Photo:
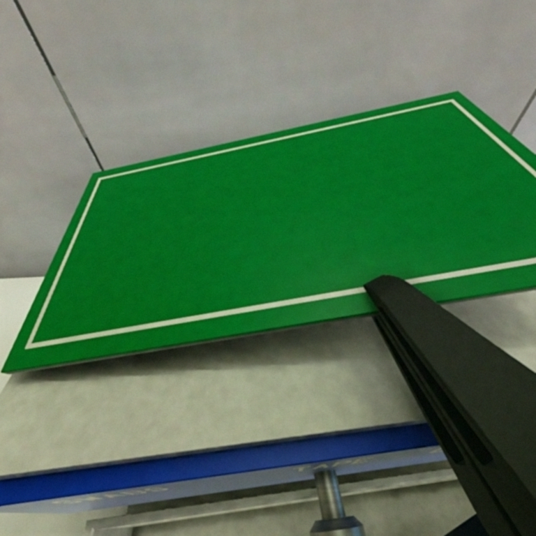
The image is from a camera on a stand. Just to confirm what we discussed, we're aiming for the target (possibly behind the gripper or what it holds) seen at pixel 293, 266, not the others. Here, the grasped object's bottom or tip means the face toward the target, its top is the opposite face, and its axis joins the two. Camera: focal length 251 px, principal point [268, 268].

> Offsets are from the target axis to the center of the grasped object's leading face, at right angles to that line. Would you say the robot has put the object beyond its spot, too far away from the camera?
Yes
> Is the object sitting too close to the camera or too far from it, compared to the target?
Too far
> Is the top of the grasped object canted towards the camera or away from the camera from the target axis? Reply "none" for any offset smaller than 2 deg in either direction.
Towards
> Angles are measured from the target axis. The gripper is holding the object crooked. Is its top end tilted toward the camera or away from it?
toward
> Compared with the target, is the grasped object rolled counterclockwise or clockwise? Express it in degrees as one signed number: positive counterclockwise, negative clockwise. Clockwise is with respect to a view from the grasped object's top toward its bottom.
-1.1
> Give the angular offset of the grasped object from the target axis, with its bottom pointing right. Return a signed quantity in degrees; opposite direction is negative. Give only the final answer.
6.9
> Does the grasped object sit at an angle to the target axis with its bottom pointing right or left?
Right
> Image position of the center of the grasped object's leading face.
[277, 208]
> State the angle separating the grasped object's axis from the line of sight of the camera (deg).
46.8
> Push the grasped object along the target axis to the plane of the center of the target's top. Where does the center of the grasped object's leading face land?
[278, 259]
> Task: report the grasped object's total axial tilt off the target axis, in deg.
13.8
